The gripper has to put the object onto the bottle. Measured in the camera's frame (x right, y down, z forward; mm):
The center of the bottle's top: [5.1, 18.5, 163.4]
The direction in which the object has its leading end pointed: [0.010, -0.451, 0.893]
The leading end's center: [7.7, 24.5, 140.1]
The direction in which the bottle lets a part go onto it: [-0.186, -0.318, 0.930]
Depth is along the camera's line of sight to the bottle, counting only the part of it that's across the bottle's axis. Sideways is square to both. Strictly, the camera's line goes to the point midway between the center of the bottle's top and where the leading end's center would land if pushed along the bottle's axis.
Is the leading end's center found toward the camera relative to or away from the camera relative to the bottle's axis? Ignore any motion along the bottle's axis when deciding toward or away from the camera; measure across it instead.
Toward

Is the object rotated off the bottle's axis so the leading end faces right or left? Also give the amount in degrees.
Right, 13.5 degrees

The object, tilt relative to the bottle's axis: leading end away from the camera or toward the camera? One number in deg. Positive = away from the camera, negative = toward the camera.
-2.6

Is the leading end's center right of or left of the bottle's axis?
Left
